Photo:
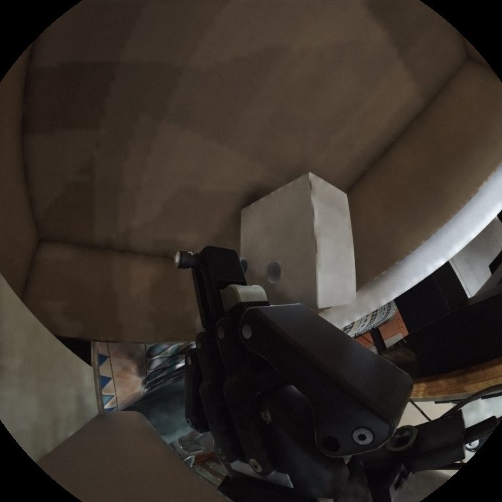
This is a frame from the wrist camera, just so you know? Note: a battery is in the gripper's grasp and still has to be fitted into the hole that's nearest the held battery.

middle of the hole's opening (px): [273, 272]
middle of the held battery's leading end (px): [243, 266]
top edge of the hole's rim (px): [274, 261]
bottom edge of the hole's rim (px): [272, 283]
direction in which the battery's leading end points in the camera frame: [0.77, 0.13, 0.62]
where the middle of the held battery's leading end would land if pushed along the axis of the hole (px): [260, 268]
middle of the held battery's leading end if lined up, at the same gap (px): [255, 270]

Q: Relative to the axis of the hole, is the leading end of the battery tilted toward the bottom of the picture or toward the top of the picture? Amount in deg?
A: down, 1 degree

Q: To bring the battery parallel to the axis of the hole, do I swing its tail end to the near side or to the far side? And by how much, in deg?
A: far side, 5 degrees

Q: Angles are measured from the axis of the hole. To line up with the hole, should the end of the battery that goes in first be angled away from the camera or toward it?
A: toward

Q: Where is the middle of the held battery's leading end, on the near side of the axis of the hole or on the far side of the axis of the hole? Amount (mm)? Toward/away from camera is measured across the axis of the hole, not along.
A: far side, 13 mm

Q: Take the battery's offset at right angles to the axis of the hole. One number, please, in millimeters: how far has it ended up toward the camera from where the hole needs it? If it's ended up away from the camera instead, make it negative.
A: -13 mm
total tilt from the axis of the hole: 5 degrees
